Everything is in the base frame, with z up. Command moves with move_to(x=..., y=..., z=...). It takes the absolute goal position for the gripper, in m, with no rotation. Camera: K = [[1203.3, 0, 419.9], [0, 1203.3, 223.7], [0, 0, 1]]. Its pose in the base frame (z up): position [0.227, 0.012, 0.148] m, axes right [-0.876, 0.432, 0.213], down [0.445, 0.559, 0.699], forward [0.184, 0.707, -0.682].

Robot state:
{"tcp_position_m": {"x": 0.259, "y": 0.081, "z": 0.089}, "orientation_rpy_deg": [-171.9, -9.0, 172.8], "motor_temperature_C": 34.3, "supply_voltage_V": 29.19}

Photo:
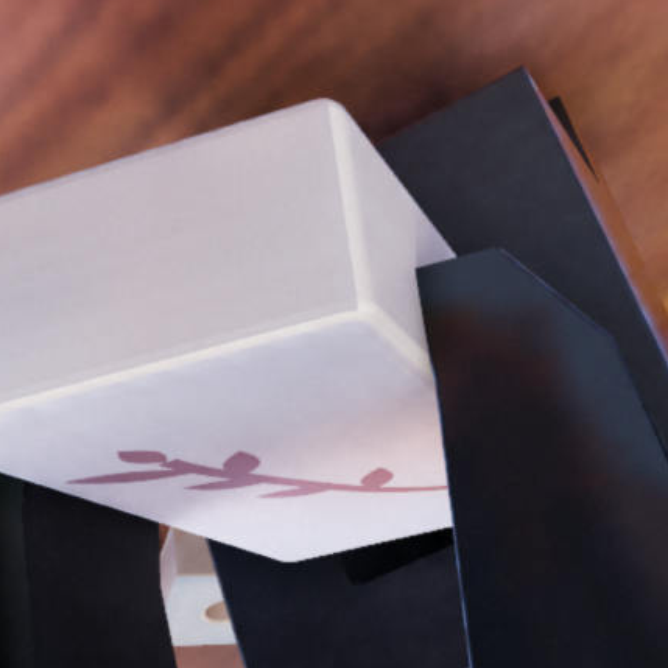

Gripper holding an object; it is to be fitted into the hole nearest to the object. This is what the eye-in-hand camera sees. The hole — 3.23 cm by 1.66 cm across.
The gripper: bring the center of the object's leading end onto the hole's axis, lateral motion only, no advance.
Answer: move_to(x=0.257, y=0.081, z=0.088)
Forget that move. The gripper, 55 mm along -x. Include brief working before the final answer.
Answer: Now at {"x": 0.259, "y": 0.081, "z": 0.089}
Move by {"x": -0.055, "y": 0.000, "z": 0.000}
x: 0.259 - 0.055 = 0.204
y: 0.081 + 0.000 = 0.081
z: 0.089 + 0.000 = 0.089
Final answer: move_to(x=0.204, y=0.081, z=0.089)
